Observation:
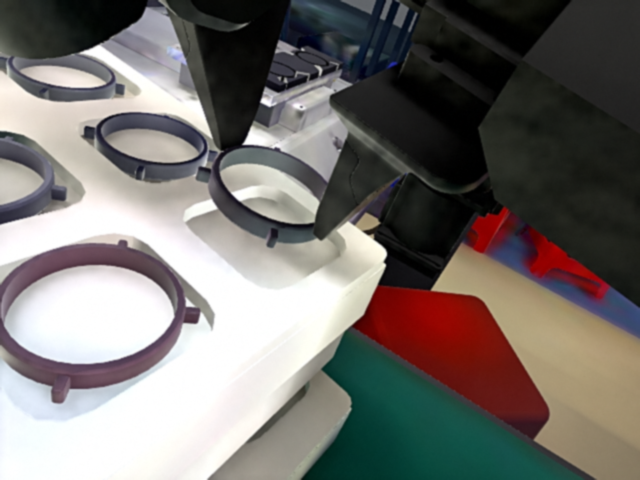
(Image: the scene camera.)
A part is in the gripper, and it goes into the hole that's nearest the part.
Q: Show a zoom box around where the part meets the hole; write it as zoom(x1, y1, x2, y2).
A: zoom(130, 90, 440, 400)
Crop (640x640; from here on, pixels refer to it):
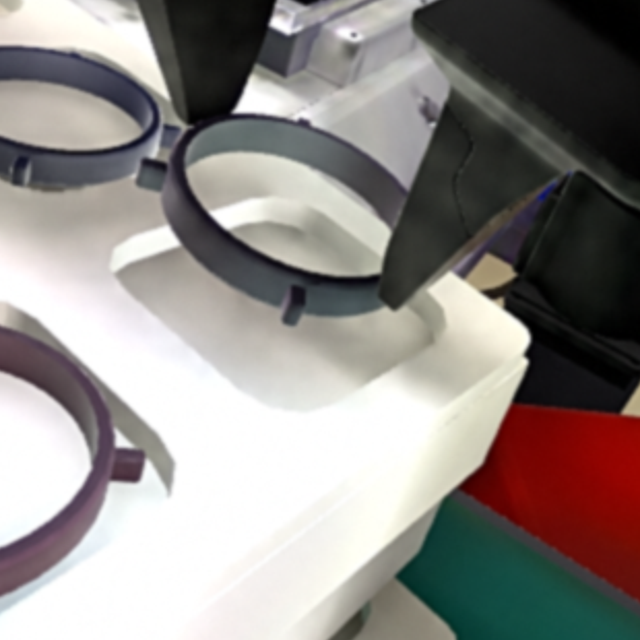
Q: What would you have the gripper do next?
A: Tilt the part's back end 5° left and 3° away from the camera, pivoting on its bottom. Shift the part 2.5 mm right. Then push it straight in.
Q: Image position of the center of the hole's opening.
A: (286, 290)
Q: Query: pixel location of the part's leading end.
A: (291, 225)
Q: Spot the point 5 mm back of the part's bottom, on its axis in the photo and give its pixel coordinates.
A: (300, 203)
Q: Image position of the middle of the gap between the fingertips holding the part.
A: (311, 203)
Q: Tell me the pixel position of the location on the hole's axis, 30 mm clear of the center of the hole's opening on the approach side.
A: (329, 149)
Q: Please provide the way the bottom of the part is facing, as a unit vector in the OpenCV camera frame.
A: [-0.39, 0.70, 0.60]
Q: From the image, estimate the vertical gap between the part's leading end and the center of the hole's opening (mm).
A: 13.2 mm
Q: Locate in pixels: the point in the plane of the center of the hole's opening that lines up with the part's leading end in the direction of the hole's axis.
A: (273, 283)
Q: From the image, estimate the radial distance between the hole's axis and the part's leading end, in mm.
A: 2.7 mm
